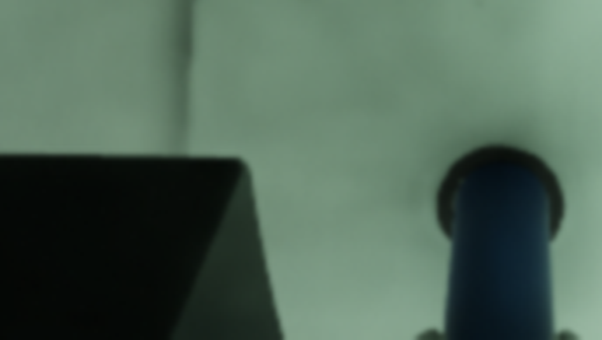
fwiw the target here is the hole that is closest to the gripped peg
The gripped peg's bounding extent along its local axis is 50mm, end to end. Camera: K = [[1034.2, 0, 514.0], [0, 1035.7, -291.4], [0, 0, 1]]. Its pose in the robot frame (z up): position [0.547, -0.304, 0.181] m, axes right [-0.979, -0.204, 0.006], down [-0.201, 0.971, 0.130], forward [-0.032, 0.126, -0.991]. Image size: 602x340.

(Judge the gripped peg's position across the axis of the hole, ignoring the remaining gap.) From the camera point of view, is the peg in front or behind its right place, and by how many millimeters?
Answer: In front, 2.0 mm
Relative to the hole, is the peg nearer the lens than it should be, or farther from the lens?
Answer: Nearer
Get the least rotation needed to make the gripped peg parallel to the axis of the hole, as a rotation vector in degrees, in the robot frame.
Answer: [0, 0, 0]
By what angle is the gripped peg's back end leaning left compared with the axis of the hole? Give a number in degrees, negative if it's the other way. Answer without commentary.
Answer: 0
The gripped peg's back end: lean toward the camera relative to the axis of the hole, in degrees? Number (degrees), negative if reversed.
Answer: 0
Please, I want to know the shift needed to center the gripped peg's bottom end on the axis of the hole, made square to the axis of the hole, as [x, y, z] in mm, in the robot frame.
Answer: [-0.2, 2.0, 0.0]
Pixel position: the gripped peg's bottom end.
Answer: (501, 202)
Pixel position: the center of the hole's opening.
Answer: (500, 206)
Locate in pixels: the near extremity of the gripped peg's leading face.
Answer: (502, 158)
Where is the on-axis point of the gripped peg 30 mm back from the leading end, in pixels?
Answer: (499, 329)
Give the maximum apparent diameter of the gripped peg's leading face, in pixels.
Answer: 93 px
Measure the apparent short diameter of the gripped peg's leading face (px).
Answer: 86 px
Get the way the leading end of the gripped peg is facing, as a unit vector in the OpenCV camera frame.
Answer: [0.00, -0.13, 0.99]
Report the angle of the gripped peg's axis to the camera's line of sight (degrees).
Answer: 33 degrees
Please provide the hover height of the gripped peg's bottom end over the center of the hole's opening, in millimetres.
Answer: 1.7 mm
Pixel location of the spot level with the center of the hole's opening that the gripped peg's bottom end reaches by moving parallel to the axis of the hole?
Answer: (501, 196)
